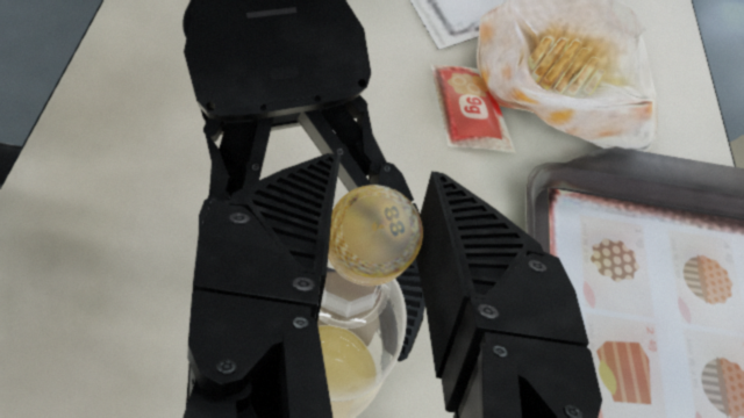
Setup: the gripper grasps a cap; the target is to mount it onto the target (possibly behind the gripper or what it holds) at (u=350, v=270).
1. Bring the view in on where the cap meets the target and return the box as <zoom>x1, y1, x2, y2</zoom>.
<zoom>280, 150, 460, 330</zoom>
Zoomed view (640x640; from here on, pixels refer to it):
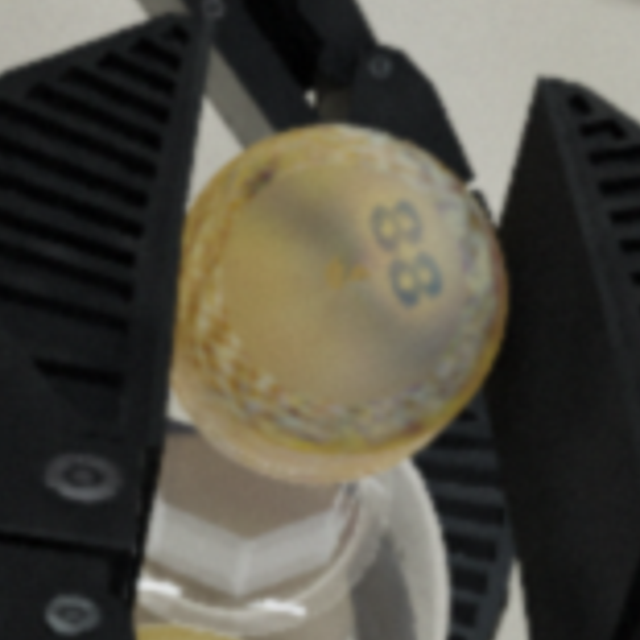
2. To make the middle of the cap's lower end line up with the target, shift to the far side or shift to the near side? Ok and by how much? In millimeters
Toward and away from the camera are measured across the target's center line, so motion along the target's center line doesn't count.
Near side, 9.5 mm
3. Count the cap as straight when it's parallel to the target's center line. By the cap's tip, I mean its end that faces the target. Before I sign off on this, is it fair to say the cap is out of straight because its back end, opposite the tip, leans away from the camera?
No
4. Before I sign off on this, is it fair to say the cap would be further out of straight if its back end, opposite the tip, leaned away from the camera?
No
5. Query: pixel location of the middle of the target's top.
[250, 427]
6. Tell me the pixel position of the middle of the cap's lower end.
[316, 324]
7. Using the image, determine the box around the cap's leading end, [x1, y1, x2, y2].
[156, 173, 472, 484]
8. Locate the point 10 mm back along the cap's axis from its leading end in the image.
[332, 299]
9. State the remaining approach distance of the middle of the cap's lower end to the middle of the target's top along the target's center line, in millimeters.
5.5 mm
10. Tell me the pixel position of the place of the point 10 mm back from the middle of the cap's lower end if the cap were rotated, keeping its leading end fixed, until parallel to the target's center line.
[327, 277]
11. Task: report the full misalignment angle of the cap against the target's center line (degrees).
12 deg
